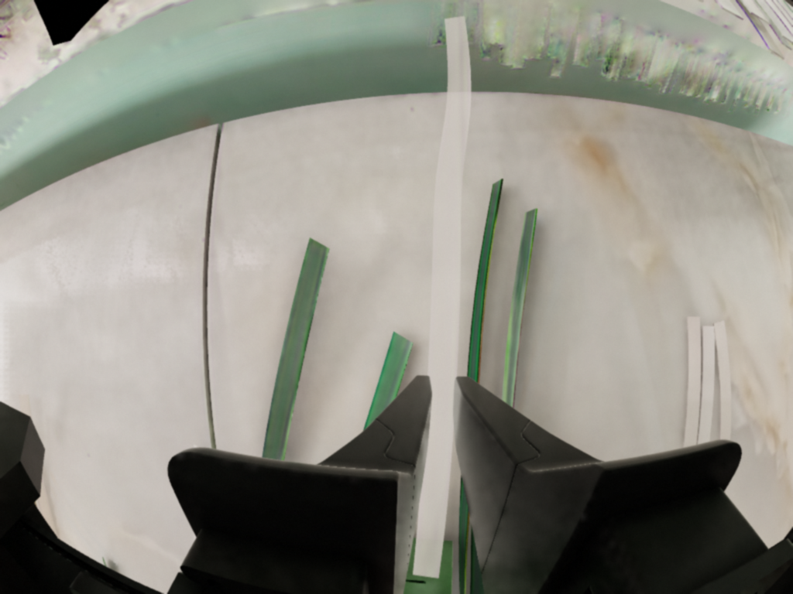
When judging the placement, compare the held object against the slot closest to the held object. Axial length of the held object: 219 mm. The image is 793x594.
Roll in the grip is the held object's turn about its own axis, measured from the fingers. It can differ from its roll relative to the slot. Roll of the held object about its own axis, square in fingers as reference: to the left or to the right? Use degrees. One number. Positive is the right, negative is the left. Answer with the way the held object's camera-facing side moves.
-13
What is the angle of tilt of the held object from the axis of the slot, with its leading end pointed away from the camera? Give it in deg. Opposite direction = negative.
+2
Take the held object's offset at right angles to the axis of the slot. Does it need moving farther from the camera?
No.
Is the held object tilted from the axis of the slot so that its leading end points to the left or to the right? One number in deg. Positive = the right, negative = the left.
-1
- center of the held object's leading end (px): (425, 576)
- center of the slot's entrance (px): (410, 580)
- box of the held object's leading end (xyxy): [412, 573, 438, 578]
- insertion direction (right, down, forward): [-0.07, 0.99, -0.16]
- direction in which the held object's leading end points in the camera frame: [-0.08, 0.99, -0.13]
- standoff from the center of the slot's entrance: 0.8 mm
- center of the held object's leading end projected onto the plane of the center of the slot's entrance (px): (425, 578)
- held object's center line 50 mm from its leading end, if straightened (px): (439, 442)
